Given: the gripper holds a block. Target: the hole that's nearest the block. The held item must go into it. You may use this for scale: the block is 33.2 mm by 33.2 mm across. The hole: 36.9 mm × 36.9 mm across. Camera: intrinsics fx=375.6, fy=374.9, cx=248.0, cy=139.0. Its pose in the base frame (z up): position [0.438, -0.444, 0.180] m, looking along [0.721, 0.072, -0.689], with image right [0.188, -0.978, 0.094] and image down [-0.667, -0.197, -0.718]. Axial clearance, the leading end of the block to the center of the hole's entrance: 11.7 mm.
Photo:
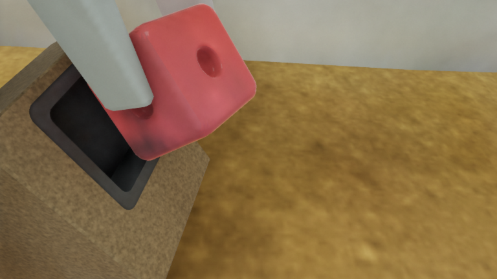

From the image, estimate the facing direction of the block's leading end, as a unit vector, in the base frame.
[0.12, 0.71, -0.70]
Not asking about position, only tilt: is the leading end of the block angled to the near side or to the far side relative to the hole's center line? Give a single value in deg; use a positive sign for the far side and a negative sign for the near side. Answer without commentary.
11
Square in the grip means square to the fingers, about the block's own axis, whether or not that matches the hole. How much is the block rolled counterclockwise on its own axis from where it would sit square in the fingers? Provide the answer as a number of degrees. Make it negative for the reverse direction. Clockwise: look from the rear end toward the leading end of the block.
-2
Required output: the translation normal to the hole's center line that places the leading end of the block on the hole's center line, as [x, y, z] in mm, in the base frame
[-4.6, -0.6, -0.9]
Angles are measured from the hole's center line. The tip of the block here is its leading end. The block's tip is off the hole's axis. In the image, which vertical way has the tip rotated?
Down
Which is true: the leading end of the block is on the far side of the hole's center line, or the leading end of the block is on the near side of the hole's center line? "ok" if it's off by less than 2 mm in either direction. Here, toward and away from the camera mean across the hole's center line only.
far side
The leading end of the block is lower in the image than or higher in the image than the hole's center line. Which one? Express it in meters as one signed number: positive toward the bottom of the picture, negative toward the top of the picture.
-0.0030
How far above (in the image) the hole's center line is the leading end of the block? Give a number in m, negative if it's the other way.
0.0030
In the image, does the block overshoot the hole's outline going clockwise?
Yes.
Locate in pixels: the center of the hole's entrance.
(116, 121)
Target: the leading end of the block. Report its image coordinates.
(145, 101)
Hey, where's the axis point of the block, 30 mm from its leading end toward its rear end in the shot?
(203, 65)
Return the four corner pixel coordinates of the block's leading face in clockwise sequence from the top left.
(77, 76), (149, 45), (197, 121), (139, 165)
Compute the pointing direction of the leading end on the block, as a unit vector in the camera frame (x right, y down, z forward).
[-0.73, 0.28, 0.62]
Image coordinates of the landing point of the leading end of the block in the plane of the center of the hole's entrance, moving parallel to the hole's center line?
(120, 110)
